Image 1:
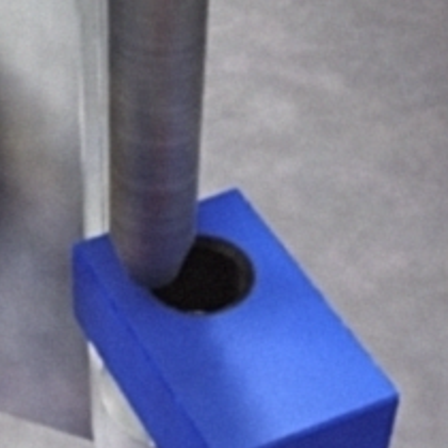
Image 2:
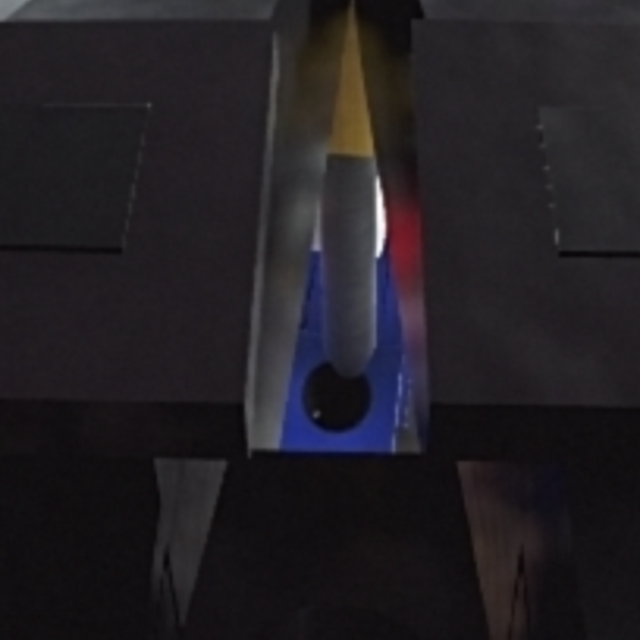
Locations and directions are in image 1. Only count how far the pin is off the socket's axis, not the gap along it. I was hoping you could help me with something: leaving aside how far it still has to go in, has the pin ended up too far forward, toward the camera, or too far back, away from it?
forward
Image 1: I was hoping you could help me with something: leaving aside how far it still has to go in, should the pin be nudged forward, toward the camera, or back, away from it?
back
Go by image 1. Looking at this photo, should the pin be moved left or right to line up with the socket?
It should be moved right.
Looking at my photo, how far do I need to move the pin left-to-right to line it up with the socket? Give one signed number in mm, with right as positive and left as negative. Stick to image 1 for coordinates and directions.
+3.9 mm
